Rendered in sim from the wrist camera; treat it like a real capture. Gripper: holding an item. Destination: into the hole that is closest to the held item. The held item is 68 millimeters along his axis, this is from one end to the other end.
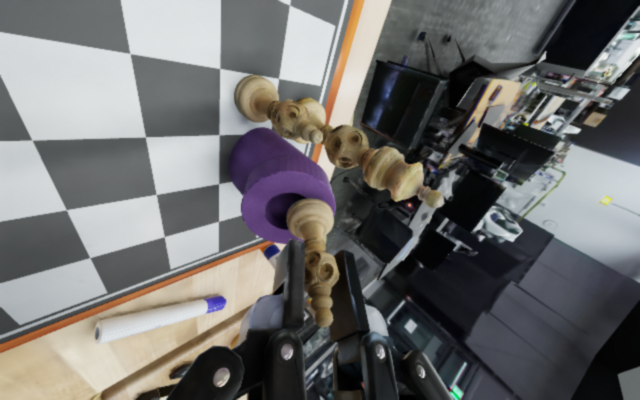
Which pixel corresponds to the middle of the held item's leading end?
(309, 214)
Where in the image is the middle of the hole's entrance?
(289, 212)
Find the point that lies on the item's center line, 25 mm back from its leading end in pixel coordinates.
(313, 243)
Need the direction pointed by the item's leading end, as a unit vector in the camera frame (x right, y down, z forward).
[-0.11, -0.58, 0.81]
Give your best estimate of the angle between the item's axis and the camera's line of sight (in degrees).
40
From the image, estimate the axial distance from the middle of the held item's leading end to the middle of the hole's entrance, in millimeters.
1.6
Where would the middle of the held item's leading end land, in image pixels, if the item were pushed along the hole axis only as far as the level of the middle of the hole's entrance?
(309, 213)
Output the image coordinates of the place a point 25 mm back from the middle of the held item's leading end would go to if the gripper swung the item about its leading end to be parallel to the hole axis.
(313, 244)
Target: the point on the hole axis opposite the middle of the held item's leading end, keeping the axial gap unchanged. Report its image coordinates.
(289, 214)
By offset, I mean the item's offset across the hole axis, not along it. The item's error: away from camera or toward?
Away from the camera.
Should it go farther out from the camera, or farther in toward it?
Farther in toward the camera, 1.9 mm.
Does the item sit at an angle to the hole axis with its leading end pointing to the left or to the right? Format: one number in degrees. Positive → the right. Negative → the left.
0
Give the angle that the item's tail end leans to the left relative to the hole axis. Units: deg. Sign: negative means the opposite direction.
0
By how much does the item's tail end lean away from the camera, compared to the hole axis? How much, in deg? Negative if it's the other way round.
-1
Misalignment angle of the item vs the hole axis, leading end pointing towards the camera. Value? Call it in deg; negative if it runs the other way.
-1
